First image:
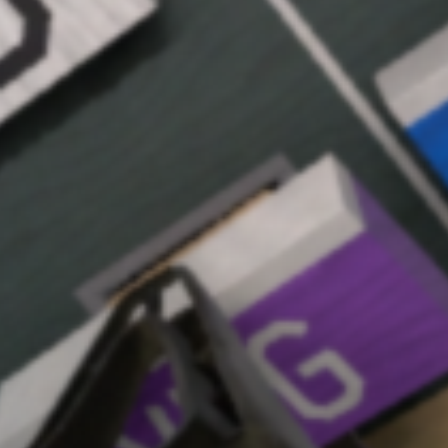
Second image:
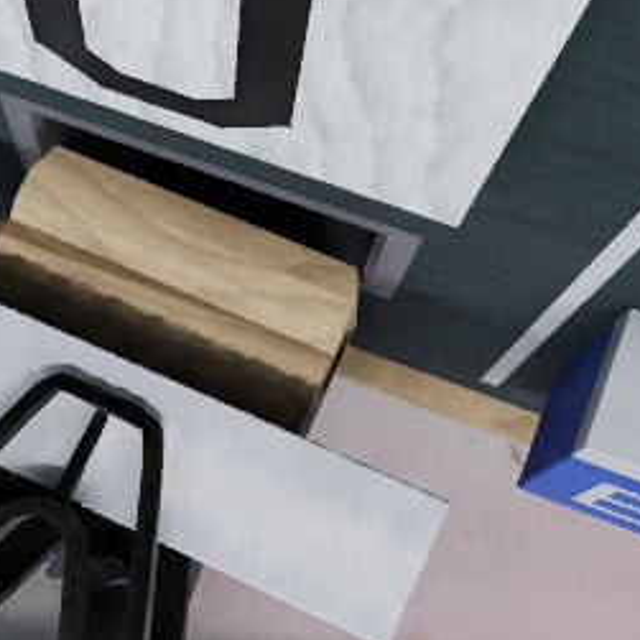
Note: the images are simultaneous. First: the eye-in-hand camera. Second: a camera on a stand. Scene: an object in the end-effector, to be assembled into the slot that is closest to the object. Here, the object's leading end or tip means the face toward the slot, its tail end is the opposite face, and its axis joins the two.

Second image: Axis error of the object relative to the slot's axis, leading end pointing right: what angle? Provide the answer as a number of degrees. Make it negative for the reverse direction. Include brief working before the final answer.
Leading end at (209, 217)
30 mm back along its center line: (103, 451)
If it were straight, that would be at (115, 454)
The difference has a component of 12.3 px left
At about 8.73 px/mm, that's 12.3 / 8.73 = 1.4 mm
Its tail end leans asin(1.4 / 30) = 3° that way, so its leading end points right
Final answer: 3
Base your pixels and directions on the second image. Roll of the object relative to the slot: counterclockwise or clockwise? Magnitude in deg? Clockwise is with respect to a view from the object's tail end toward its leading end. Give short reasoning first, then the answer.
Across its leading end, its midline runs from (64, 157) to (363, 280)
Matched to the slot, that would run from (62, 155) to (362, 282)
So it's rolled about 3° counterclockwise
Final answer: 3° counterclockwise
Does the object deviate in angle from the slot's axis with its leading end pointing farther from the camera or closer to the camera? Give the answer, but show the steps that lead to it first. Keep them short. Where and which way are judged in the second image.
If it were straight, the object would be seen about 74° from end-on
It's seen about 81° from end-on
Its tail end leans 81 - 74 = 7° farther from the camera, so its leading end points closer to the camera
Final answer: closer
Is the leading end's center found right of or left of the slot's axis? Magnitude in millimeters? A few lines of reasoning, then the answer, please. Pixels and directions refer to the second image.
Leading end at (209, 217), slot at (203, 199)
Gap along the axis ≈ 2.6 mm
Pushed straight in, it lands at (217, 197)
Its miss has a component of 12.2 px right
Scale that way ≈ 8.47 px/mm
Offset = 12.2 / 8.47 = 1.4 mm
Final answer: 1.4 mm right
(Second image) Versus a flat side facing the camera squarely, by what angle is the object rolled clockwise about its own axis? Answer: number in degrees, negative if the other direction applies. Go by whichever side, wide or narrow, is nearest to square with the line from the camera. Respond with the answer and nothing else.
-10
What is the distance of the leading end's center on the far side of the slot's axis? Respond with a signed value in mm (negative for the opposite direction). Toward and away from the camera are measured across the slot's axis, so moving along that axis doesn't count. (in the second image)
-3.0
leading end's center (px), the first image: (216, 268)
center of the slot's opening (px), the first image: (218, 277)
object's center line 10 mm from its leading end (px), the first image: (218, 301)
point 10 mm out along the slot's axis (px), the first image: (218, 304)
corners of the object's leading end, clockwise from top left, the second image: (51, 140), (363, 268), (362, 292), (75, 173)
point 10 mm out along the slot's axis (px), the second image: (173, 275)
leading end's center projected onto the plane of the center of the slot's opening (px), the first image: (216, 261)
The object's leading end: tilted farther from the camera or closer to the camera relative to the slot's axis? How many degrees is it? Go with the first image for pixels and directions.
7° closer
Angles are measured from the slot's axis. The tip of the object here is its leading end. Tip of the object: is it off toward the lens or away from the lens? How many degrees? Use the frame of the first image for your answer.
Toward the lens, 7°
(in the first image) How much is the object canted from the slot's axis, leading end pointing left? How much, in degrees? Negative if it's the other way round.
1
